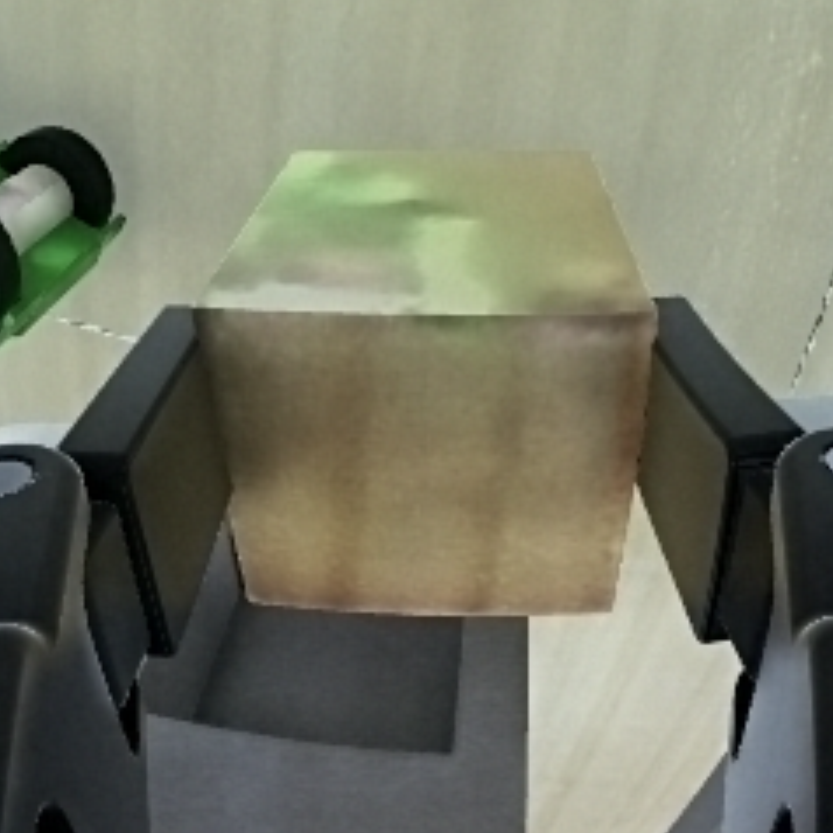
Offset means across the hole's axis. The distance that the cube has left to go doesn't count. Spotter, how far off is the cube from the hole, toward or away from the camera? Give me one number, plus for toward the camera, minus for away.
-3 mm

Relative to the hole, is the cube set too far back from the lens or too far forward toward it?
Too far back from the lens, 3 mm.

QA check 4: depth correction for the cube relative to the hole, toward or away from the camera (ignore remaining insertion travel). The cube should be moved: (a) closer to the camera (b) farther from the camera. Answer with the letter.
a

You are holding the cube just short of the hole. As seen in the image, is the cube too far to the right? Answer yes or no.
Yes

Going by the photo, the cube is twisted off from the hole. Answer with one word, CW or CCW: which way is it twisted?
CCW
